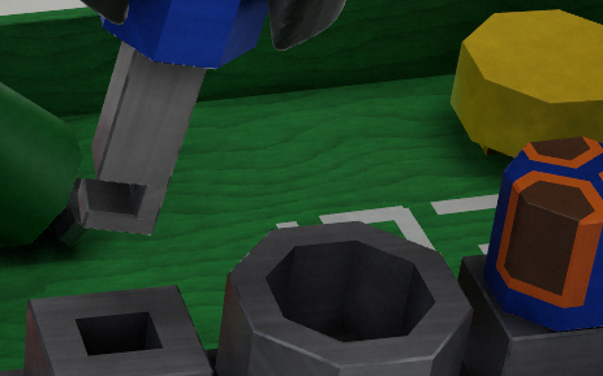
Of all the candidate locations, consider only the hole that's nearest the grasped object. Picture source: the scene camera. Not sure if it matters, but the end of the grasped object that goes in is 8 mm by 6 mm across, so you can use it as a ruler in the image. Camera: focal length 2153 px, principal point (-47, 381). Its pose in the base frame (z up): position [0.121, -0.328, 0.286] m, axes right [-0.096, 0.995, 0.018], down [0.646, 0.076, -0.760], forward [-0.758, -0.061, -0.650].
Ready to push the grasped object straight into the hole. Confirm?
Not yet. Tilt the grasped object's back end 10 degrees to the left and 3 degrees further from the camera, pivoting on its bottom. Roll it 7 degrees anticlockwise, as seen from its back end. Move the grasped object 1.6 mm to the right and 3.0 mm nearer to the camera. Then slide it straight in.
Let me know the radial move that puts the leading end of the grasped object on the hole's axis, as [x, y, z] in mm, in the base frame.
[3.0, 1.6, 0.0]
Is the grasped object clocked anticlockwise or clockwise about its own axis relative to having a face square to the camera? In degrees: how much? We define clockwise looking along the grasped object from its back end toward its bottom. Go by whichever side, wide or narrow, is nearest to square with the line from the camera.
anticlockwise, 17 degrees
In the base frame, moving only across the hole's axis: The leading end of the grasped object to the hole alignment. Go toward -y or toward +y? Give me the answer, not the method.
+y
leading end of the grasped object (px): (114, 215)
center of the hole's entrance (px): (118, 333)
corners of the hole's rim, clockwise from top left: (74, 318), (148, 311), (163, 348), (87, 356)
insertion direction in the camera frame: [-0.02, 0.76, 0.65]
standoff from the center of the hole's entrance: 14.3 mm
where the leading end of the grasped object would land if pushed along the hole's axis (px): (105, 316)
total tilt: 10 degrees
